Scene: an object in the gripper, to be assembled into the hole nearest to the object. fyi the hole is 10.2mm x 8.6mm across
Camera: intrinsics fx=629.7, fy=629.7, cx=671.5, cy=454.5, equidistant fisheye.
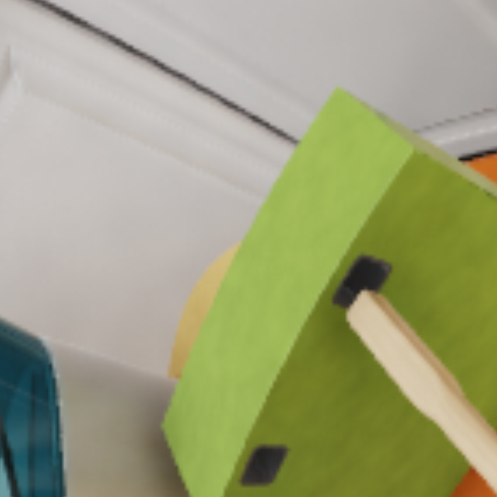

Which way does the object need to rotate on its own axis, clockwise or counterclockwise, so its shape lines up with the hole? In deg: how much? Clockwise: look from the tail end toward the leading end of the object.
Unclear from this view: probably between 5 deg clockwise and 28 deg counterclockwise. A closer look or another angle would help.

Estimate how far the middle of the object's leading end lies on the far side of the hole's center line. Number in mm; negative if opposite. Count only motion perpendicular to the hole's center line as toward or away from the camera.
-1.9

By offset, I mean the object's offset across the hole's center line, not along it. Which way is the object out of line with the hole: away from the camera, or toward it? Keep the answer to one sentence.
It is out of line toward the camera.

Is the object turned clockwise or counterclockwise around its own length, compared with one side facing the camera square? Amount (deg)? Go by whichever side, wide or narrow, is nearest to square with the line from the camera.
Unclear from this view: somewhere between 10 deg counterclockwise and 42 deg counterclockwise. I'd look again from closer, or from another side.

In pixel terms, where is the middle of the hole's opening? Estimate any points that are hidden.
(362, 283)

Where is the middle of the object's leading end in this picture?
(362, 304)

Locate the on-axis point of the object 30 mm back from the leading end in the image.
(447, 405)

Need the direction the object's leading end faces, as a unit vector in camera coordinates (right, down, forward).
[-0.70, -0.66, 0.26]

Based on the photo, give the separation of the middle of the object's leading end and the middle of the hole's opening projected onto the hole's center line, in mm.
6.3 mm

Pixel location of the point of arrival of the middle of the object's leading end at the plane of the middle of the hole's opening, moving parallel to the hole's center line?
(348, 286)

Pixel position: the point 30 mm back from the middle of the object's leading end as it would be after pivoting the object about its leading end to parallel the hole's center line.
(446, 405)

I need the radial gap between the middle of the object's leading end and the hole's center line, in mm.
3.1 mm
